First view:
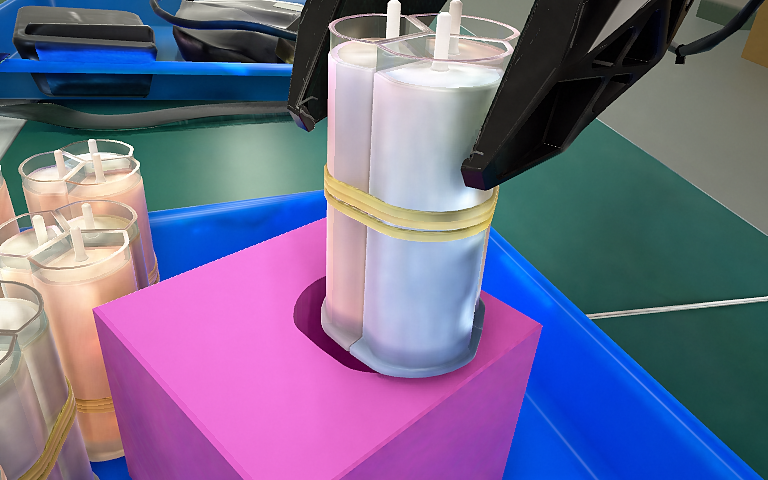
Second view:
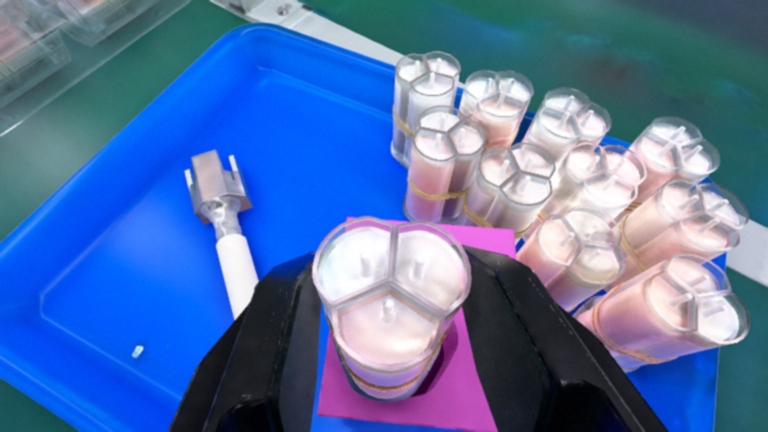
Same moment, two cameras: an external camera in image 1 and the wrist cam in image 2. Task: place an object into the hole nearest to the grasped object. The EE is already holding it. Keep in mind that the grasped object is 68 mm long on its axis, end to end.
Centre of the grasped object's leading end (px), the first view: (405, 317)
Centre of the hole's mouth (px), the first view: (377, 313)
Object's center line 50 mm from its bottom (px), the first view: (423, 108)
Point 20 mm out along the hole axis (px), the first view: (384, 241)
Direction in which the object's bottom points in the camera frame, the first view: [-0.05, 0.85, 0.53]
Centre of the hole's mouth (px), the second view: (404, 337)
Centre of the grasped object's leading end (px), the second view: (386, 342)
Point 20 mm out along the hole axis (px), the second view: (407, 325)
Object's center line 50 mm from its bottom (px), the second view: (389, 299)
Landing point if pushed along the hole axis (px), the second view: (386, 343)
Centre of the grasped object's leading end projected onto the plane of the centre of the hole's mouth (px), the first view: (404, 322)
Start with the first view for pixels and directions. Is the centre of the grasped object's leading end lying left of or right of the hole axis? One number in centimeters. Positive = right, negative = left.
0.64
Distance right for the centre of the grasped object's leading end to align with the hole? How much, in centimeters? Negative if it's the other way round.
-0.64
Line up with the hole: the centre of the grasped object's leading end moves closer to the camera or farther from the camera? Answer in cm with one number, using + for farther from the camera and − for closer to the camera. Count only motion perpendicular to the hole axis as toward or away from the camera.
0.23
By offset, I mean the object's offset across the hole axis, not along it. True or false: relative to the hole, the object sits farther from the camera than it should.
False
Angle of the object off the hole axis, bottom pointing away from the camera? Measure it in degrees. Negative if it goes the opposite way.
0.6
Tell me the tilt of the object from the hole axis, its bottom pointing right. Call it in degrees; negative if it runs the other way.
1.3
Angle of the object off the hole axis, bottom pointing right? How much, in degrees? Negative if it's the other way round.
1.3
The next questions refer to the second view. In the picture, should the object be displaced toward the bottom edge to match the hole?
No
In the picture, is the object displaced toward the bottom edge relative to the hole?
Yes
